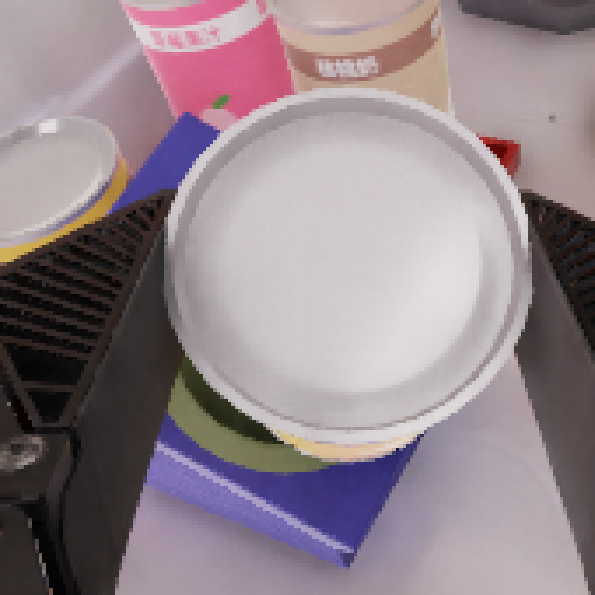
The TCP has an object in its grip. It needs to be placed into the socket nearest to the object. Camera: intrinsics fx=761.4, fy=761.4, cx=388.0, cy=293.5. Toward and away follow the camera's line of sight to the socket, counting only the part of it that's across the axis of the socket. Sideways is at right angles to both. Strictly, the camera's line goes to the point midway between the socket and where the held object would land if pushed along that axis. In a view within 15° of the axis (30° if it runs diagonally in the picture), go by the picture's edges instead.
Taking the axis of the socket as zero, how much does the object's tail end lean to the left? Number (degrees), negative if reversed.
7
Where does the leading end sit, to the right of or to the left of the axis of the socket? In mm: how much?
Right, 17.8 mm
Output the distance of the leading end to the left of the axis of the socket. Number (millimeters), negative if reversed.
-17.8
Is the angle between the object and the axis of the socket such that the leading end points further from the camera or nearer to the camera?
Further
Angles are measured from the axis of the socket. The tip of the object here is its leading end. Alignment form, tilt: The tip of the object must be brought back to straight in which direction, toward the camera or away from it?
The tip must be brought back 7° toward the camera.
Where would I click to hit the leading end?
[348, 352]
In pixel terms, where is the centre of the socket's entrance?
[288, 331]
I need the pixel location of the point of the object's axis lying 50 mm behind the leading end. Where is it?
[349, 312]
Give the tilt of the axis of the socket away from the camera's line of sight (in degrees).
15°
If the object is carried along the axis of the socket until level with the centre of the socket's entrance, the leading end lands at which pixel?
[345, 357]
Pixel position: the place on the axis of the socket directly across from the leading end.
[290, 326]
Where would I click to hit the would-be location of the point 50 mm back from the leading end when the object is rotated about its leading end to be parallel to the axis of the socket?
[386, 302]
